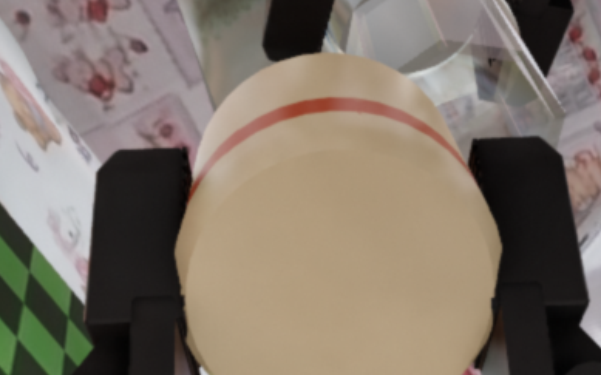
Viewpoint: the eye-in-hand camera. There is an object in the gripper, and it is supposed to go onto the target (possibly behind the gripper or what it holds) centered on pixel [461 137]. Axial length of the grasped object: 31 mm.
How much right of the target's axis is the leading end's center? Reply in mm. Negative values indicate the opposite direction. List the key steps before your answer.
Leading end at (326, 180), target at (461, 137)
Gap along the axis ≈ 3.4 mm
Pushed straight on, it lands at (325, 167)
Its miss has a component of 139.3 px left
Scale that way ≈ 8.63 px/mm
Offset = 139.3 / 8.63 = 16.1 mm
Final answer: -16.1
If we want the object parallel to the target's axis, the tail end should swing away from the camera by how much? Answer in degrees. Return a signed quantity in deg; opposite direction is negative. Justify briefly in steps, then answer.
If it were straight, the object would be seen about 26° from end-on
It's seen about 20° from end-on
Its tail end leans 26 - 20 = 6° toward the camera, so its leading end points away from the camera
Final answer: 6
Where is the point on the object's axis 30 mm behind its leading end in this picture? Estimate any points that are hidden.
(339, 290)
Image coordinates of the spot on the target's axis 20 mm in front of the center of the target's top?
(491, 216)
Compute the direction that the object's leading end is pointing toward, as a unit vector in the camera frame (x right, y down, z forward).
[-0.05, -0.30, 0.95]
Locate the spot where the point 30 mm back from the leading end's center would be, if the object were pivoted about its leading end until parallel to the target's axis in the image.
(346, 320)
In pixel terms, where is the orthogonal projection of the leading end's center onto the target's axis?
(465, 149)
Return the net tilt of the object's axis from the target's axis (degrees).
6°
